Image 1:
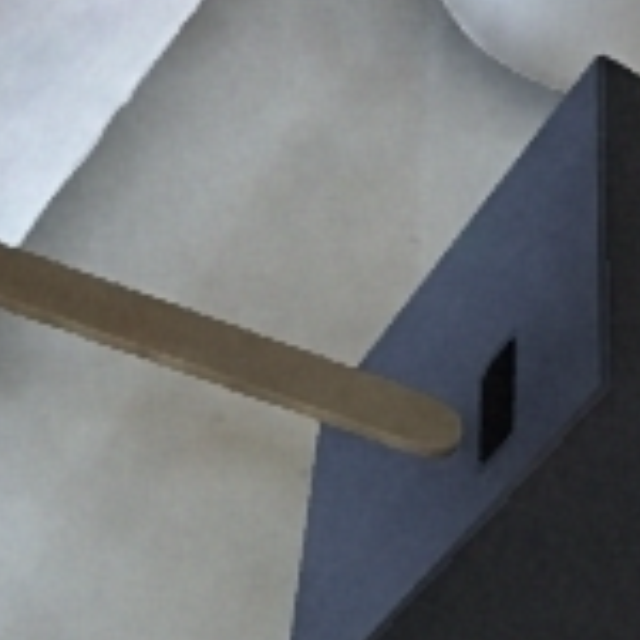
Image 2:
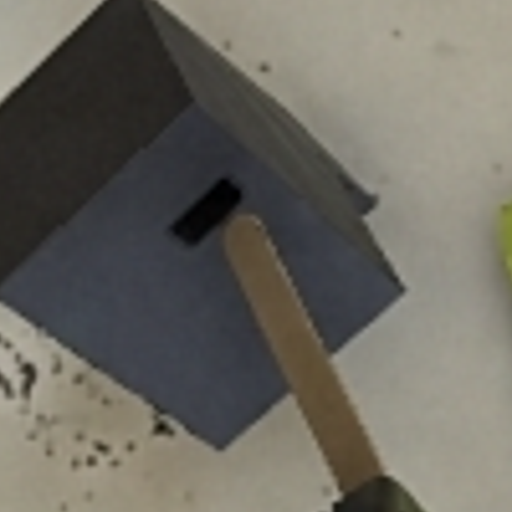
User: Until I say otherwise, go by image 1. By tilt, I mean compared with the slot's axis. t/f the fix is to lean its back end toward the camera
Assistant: true
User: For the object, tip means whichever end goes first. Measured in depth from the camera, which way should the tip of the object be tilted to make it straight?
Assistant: Away from the camera
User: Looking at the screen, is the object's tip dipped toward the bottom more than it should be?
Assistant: No
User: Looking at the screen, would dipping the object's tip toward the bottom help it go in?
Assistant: Yes
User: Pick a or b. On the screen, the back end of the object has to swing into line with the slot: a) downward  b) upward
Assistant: b
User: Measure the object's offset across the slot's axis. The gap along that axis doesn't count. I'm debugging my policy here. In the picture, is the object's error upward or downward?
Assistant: Downward
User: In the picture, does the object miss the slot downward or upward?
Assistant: It misses downward in the picture.
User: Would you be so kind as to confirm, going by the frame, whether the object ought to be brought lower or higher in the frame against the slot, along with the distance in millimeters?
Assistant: Higher, 3.2 mm
